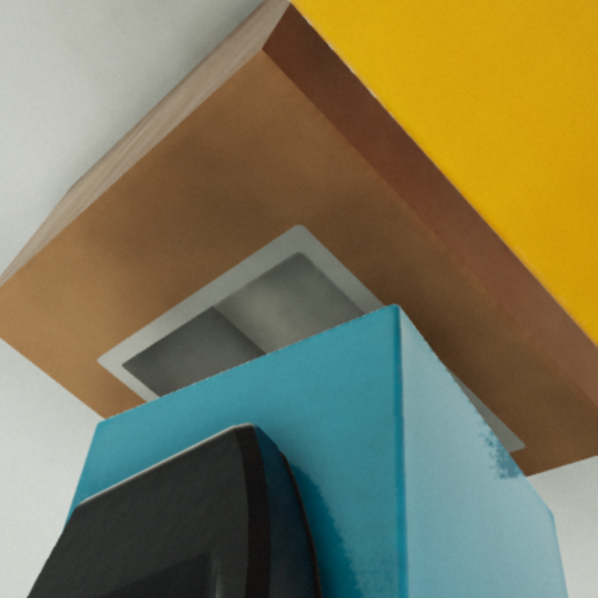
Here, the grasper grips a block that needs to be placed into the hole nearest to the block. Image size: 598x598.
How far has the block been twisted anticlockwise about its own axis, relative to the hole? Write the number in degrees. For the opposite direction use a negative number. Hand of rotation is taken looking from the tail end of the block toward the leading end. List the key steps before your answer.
Across its leading end, its midline runs from (197, 507) to (484, 417)
Matched to the hole, that would run from (218, 522) to (465, 396)
So it's rolled about 12° clockwise
Final answer: -12
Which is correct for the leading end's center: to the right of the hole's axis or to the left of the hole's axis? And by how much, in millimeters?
Right, 6.2 mm
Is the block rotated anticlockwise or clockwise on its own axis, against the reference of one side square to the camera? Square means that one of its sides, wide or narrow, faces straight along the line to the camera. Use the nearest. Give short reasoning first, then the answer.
Across its leading end, its midline runs from (197, 507) to (484, 417)
Square to the camera, that would run from (164, 454) to (497, 479)
So it's rolled about 33° anticlockwise
Final answer: Anticlockwise
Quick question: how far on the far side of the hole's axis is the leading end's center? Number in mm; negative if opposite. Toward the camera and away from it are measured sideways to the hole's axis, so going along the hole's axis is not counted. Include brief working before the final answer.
Leading end at (327, 466), hole at (298, 400)
Gap along the axis ≈ 19.7 mm
Pushed straight in, it lands at (359, 350)
Its miss has a component of 65.8 px nearer to the camera
Scale that way ≈ 4.68 px/mm
Offset = 65.8 / 4.68 = 14.1 mm
Final answer: -14.1
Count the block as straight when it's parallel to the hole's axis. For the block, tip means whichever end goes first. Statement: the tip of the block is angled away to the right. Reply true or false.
false
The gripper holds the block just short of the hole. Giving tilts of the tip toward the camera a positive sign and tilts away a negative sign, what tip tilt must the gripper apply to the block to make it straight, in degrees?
+2°
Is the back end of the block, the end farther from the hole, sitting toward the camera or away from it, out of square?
Toward the camera
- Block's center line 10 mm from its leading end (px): (323, 542)
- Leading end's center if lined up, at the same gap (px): (261, 511)
